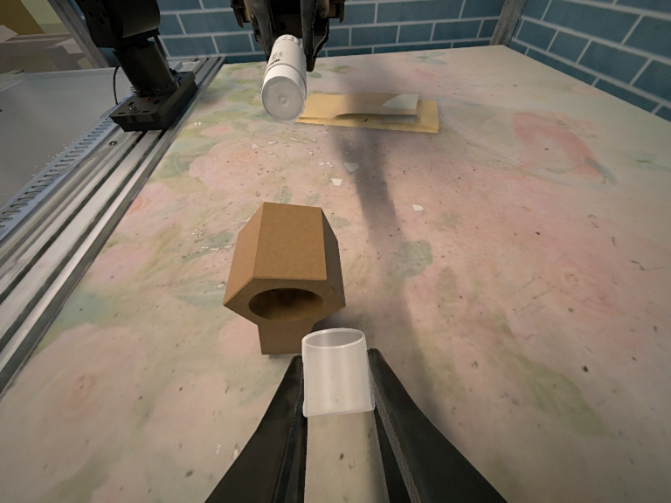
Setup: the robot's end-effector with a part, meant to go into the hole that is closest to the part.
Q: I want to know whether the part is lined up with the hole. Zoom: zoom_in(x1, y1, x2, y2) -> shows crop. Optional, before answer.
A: zoom_in(200, 203, 500, 503)
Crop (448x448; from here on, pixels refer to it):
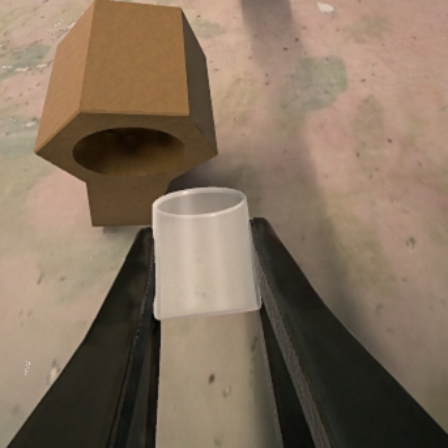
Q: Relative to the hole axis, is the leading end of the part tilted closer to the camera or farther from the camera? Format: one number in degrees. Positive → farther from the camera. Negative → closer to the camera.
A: -2
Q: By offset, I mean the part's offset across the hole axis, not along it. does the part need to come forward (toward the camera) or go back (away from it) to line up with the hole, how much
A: forward, 4.1 mm
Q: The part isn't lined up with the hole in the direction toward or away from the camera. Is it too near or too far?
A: Too far
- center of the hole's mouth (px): (130, 154)
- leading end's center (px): (199, 202)
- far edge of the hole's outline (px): (134, 176)
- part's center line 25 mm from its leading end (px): (208, 312)
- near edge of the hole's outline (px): (125, 127)
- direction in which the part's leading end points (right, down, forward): [-0.08, -0.81, 0.59]
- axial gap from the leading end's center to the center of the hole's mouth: 13.2 mm
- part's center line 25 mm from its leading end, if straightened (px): (208, 312)
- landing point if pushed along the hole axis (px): (195, 157)
